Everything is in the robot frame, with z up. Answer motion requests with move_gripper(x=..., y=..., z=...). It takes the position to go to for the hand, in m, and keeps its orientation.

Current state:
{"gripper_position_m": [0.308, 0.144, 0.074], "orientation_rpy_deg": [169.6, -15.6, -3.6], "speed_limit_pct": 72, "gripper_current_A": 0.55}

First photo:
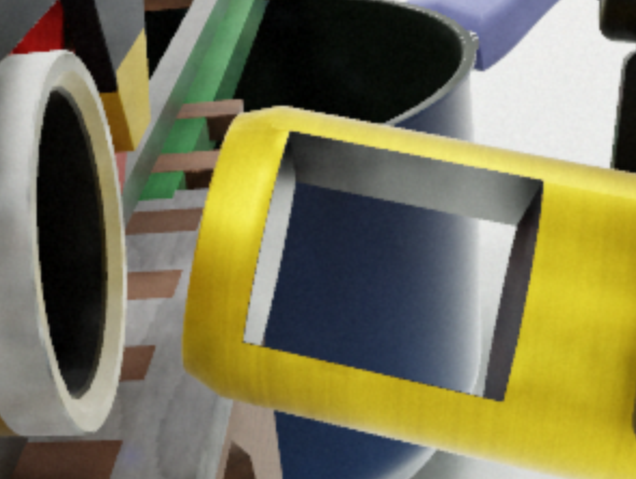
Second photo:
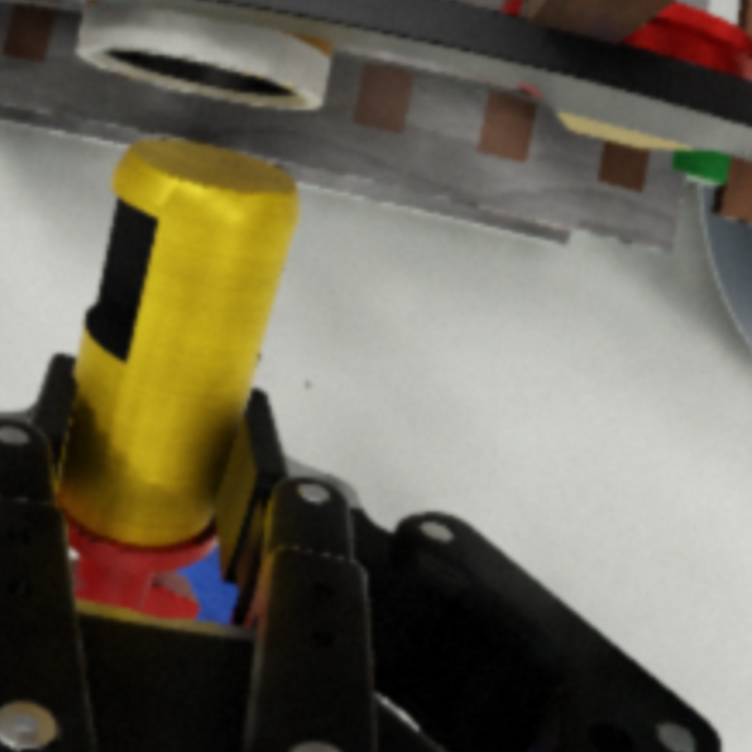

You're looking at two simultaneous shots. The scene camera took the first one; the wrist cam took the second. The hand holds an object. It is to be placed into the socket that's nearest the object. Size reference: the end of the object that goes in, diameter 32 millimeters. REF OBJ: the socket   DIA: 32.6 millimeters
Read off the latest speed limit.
72%
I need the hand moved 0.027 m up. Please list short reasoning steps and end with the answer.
Now at [0.308, 0.144, 0.074]
Move by [0.000, 0.000, 0.027]
x: 0.308 + 0.000 = 0.308
y: 0.144 + 0.000 = 0.144
z: 0.074 + 0.027 = 0.101
Answer: move_gripper(x=0.308, y=0.144, z=0.101)
